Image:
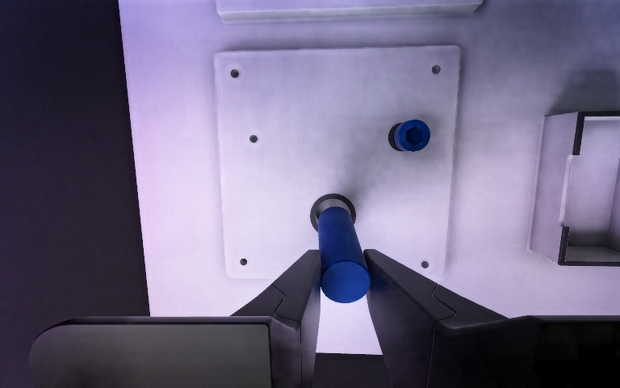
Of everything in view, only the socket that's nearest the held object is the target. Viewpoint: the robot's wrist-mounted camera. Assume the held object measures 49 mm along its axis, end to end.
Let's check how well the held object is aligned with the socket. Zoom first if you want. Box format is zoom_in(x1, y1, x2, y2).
zoom_in(270, 190, 420, 340)
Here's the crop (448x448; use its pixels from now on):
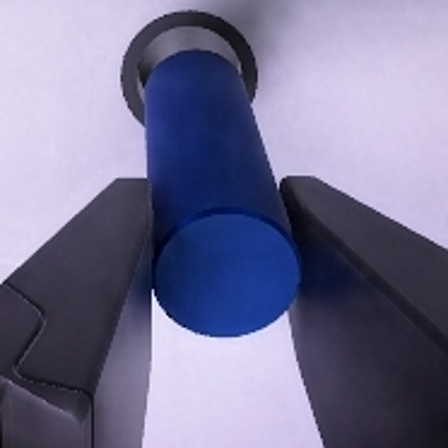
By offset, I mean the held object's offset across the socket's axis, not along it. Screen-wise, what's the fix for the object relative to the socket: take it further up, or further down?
Take it further up on the screen.
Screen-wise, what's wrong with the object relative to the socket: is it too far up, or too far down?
It's too far down on the screen.
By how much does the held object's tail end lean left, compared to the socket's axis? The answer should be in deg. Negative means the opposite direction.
-3
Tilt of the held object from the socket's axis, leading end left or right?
left
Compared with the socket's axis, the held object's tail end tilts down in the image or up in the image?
down
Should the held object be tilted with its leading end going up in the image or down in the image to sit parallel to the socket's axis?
down
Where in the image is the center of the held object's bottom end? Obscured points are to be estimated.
(194, 95)
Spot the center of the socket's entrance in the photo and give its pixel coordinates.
(188, 77)
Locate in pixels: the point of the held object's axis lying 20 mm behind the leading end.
(204, 152)
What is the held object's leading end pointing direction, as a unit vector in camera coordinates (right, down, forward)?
[0.01, -0.30, 0.95]
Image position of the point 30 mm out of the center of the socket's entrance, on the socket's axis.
(193, 132)
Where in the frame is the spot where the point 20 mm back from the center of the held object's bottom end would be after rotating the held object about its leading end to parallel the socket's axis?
(198, 133)
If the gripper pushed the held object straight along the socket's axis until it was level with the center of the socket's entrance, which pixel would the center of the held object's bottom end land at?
(193, 90)
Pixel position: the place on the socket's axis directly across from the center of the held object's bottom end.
(189, 83)
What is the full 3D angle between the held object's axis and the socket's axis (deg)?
9
